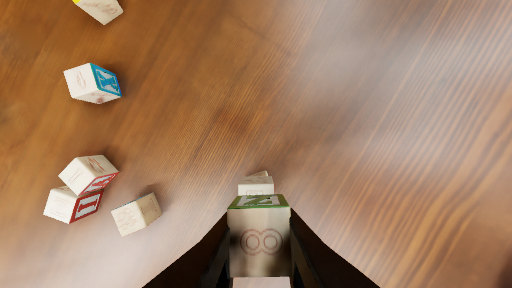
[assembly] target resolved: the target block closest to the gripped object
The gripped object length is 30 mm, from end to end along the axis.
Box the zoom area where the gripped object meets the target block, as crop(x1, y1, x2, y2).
crop(210, 160, 330, 280)
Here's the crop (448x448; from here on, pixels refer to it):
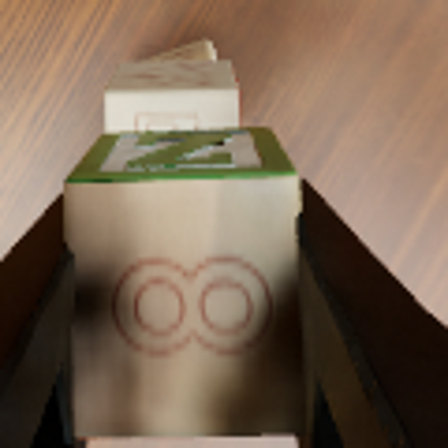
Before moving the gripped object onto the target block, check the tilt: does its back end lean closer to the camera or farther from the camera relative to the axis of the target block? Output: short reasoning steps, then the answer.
If it were straight, the gripped object would be seen about 27° from end-on
It's seen about 19° from end-on
Its back end leans 27 - 19 = 8° closer to the camera, so its leading end points farther from the camera
Answer: Closer
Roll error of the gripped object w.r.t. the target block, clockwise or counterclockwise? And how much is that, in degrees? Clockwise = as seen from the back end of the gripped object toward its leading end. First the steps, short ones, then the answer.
Across its leading end, its midline runs from x=103, y=220 to x=276, y=215
Matched to the target block, that would run from x=103, y=217 to x=276, y=218
So it's rolled about 2° counterclockwise
Answer: 2 degrees counterclockwise
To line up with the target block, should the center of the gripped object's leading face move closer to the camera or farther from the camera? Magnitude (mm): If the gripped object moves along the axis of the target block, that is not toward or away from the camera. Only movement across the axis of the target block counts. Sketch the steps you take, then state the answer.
Leading end at x=189, y=217, target block at x=172, y=155
Gap along the axis ≈ 29.4 mm
Pushed straight on, it lands at x=189, y=152
Its miss has a component of 4.2 px closer to the camera
Scale that way ≈ 4.41 px/mm
Offset = 4.2 / 4.41 = 1.0 mm
Answer: 1.0 mm farther
